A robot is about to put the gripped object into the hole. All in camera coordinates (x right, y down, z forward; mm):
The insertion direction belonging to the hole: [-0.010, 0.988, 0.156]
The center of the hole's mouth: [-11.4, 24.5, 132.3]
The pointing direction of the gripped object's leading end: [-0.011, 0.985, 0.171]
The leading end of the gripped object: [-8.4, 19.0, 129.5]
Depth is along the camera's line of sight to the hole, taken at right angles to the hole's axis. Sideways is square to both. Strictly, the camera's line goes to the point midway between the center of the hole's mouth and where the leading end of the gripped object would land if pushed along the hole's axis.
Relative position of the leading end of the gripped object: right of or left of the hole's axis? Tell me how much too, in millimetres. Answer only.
2.8 mm right
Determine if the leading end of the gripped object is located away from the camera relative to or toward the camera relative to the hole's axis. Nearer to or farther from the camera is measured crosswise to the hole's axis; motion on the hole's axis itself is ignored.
Toward
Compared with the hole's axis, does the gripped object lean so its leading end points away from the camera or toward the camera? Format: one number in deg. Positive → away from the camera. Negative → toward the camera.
+0.9
